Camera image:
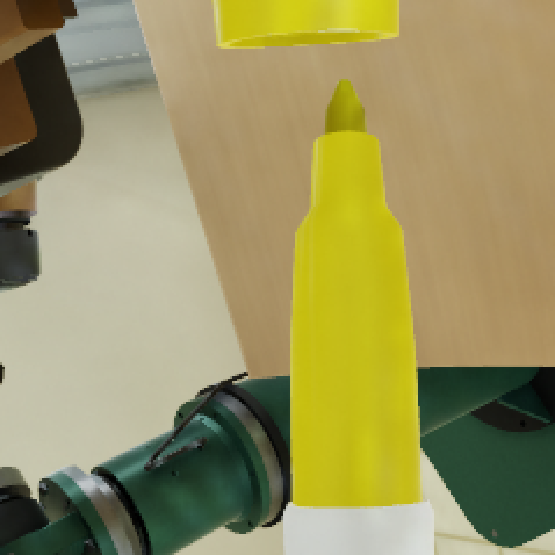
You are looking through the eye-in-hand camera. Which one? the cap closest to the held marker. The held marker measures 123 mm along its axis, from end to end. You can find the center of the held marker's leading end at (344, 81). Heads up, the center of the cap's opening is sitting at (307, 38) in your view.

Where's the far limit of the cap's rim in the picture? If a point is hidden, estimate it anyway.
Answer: (309, 44)
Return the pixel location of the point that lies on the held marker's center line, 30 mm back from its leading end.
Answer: (355, 426)
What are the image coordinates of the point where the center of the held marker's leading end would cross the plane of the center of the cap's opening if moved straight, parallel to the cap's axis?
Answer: (342, 42)
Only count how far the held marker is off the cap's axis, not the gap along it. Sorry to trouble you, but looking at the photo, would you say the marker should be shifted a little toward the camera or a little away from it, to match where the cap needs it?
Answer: toward
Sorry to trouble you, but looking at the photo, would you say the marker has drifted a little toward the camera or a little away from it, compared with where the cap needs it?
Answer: away
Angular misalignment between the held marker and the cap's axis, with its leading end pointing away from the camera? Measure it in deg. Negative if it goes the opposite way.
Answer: 26
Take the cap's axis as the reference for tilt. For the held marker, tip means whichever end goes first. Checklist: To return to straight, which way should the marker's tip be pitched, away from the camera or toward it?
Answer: The tip should be pitched 26° toward the camera.
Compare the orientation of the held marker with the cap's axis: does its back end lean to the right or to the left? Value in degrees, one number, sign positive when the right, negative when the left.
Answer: -1
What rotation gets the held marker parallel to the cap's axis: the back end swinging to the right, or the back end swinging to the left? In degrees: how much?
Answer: right, 1°
